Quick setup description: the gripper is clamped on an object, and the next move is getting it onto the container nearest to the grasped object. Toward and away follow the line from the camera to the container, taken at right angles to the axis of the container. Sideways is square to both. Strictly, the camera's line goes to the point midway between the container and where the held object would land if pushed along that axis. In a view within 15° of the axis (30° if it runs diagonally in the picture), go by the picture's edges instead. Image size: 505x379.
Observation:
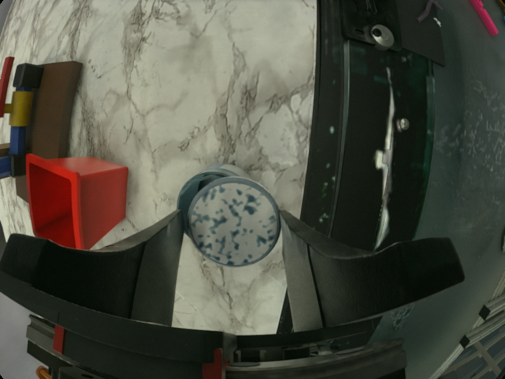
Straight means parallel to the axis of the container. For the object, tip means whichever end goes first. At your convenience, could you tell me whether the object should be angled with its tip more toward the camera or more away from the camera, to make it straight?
Toward

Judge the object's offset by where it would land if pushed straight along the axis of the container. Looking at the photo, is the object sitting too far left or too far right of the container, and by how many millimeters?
Too far right, 16.9 mm

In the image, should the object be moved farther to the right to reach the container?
No
